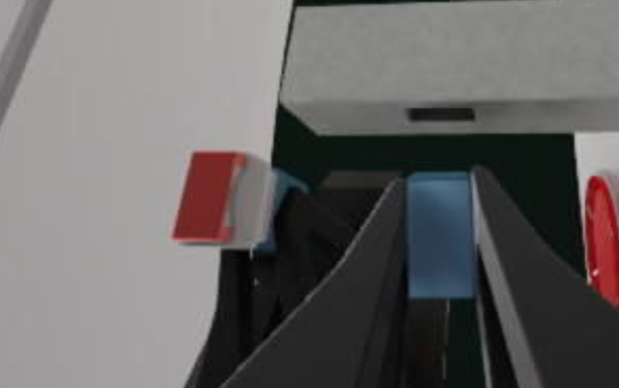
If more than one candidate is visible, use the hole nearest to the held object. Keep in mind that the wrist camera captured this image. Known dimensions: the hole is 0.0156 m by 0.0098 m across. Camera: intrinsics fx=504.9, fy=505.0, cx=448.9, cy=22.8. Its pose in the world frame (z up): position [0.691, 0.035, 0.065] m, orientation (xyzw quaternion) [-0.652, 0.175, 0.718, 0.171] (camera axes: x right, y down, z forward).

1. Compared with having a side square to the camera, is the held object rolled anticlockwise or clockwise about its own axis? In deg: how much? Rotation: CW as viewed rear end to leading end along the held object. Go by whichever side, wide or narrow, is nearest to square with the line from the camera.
6.2° anticlockwise
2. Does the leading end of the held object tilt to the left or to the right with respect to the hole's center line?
left
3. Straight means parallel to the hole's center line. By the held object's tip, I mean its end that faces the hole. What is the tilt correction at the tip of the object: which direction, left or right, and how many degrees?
Right, 3.0°
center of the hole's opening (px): (440, 114)
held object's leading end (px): (438, 173)
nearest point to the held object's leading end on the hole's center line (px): (438, 174)
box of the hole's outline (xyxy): [402, 107, 475, 121]
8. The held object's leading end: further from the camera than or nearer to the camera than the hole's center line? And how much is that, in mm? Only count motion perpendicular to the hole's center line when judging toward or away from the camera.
0 mm
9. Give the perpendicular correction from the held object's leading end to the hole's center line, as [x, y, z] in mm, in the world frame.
[-0.2, 0.0, 0.1]
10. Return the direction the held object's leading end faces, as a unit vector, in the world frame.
[0.29, 0.96, 0.02]
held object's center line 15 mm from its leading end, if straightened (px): (436, 250)
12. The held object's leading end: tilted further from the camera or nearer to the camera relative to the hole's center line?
nearer
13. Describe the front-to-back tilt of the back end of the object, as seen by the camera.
Leaning away from the camera
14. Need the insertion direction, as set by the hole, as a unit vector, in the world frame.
[0.00, 1.00, 0.00]
